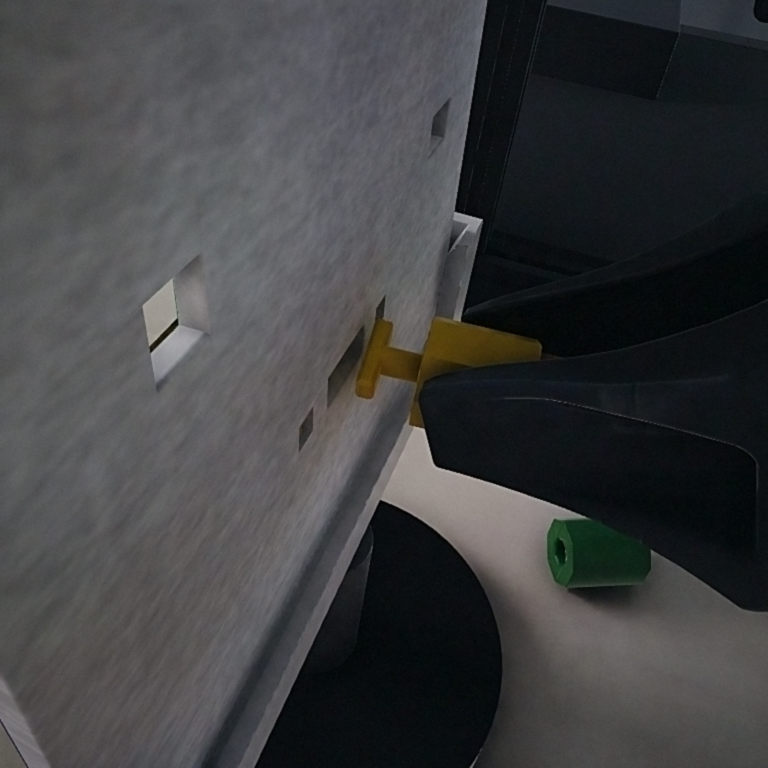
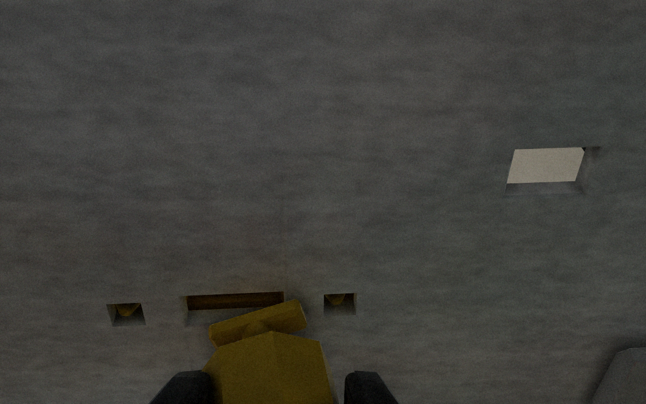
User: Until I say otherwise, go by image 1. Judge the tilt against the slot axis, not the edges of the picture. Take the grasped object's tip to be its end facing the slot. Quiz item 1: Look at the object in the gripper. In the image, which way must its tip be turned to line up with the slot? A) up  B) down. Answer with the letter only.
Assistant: A
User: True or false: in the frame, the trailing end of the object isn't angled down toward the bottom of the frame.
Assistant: True
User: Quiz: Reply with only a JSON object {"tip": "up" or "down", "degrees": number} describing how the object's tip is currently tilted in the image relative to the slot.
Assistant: {"tip": "down", "degrees": 2}
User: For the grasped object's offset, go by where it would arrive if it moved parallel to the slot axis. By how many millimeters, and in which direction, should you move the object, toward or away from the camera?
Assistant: 3.6 mm toward the camera
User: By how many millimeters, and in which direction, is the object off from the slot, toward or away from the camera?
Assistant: 3.6 mm away from the camera
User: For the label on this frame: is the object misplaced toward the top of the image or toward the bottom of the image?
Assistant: Top
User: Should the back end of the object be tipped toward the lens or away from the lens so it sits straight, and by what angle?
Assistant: Toward the lens, 7°
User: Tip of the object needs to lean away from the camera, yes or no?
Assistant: Yes
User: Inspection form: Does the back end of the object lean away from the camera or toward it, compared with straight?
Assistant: The back end leans 7° away from the camera.
